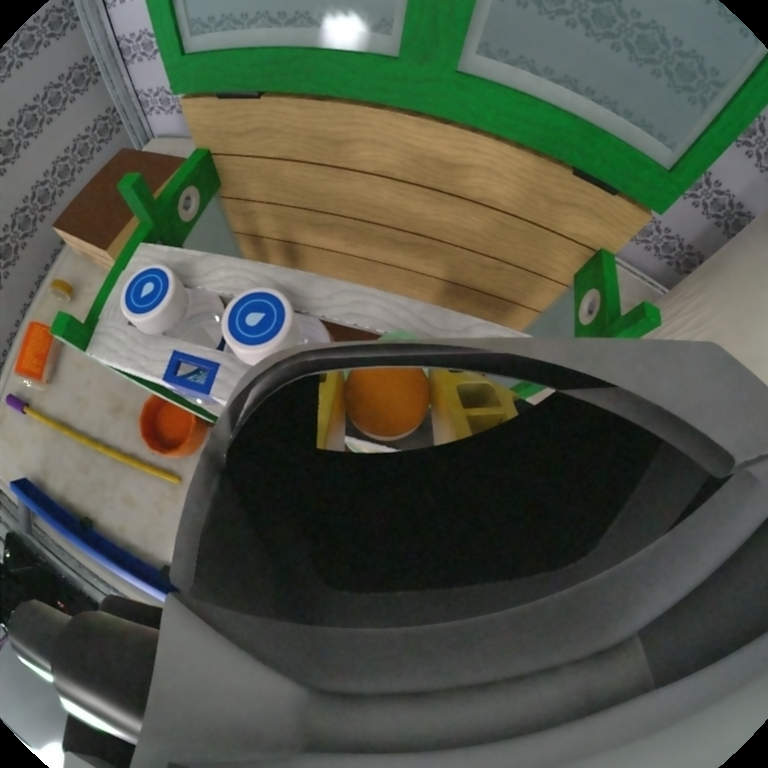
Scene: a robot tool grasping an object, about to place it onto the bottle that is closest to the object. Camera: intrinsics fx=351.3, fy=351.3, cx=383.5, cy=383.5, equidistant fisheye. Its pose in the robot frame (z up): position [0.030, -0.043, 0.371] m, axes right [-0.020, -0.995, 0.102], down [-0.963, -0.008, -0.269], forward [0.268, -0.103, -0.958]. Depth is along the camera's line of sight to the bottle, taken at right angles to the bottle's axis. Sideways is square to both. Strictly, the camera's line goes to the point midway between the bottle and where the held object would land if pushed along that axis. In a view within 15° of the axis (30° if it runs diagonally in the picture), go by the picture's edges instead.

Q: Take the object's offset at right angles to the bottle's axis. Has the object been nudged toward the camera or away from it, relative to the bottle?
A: Toward it
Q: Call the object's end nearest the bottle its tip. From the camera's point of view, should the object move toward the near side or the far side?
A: Toward the far side.
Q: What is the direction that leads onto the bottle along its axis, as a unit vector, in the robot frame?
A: [0.00, 0.00, -1.00]
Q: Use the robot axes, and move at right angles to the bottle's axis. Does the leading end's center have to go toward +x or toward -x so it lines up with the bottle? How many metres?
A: +x, 0.0166 m
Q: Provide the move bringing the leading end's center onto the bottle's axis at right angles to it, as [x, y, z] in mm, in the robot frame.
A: [16.6, -6.4, 0.0]
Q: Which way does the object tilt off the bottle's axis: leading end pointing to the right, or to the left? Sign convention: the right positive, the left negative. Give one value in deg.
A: 4
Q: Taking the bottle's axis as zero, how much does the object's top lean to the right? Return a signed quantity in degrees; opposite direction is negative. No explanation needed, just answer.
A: -4
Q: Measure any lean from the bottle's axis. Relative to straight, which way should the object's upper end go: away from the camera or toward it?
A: Its upper end should go away from the camera.
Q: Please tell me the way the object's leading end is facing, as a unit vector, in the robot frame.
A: [0.03, -0.10, -0.99]
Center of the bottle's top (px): [401, 360]
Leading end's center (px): [386, 399]
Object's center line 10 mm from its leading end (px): [387, 393]
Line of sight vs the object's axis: 11°
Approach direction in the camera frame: [-0.10, 0.27, 0.96]
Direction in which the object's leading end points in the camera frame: [0.00, 0.23, 0.97]
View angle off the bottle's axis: 21°
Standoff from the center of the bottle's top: 0.0034 m
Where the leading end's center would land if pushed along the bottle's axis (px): [385, 401]
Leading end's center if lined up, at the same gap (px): [402, 357]
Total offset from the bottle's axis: 0.0178 m
